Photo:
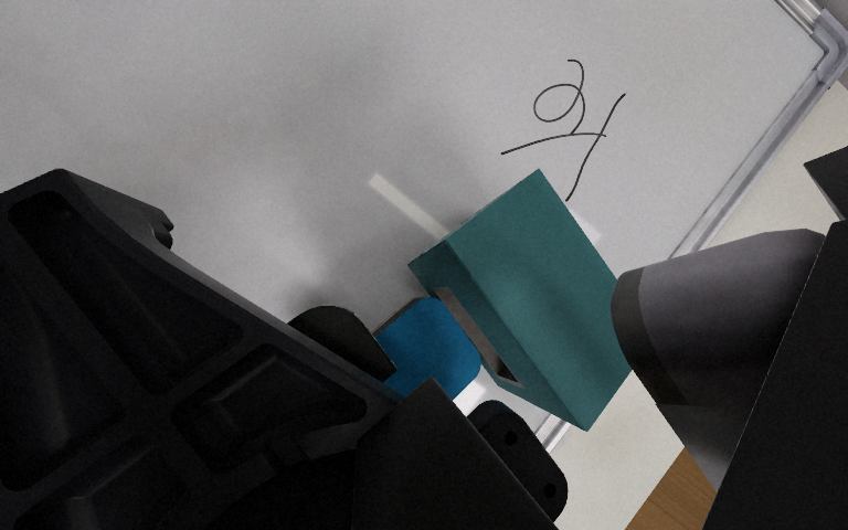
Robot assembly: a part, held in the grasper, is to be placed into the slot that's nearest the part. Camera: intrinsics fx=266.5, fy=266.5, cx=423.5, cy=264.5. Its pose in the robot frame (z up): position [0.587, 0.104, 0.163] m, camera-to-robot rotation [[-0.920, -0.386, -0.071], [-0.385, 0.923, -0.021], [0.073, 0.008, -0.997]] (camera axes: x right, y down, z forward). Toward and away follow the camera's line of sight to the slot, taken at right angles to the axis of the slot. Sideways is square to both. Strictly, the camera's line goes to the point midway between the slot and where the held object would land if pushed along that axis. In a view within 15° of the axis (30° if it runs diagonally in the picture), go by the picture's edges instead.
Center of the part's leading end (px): x=455, y=325
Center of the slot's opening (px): x=475, y=336
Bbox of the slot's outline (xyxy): [435, 292, 517, 382]
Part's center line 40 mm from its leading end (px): x=397, y=377
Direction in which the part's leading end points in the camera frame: [0.76, -0.56, 0.33]
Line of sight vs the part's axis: 73.4°
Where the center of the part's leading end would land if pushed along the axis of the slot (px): x=455, y=325

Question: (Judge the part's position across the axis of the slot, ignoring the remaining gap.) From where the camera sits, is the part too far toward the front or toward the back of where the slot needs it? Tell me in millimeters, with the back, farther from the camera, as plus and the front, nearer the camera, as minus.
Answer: +14 mm

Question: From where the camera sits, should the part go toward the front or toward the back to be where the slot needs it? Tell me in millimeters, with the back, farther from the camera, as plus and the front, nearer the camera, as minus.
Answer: -14 mm

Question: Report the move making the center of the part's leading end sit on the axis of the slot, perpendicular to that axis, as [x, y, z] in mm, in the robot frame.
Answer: [-6.4, -1.4, 16.5]

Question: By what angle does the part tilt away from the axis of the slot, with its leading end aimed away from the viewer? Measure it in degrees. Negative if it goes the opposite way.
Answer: 1.5

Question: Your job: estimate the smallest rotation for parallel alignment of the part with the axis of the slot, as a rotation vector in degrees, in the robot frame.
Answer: [-1, 0, 1]

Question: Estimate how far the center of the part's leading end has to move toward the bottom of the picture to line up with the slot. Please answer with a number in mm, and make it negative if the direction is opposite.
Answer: 10

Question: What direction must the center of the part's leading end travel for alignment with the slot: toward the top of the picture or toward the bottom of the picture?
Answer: Down

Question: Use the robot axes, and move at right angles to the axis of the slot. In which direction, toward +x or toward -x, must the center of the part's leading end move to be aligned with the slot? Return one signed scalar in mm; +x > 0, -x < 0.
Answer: -6
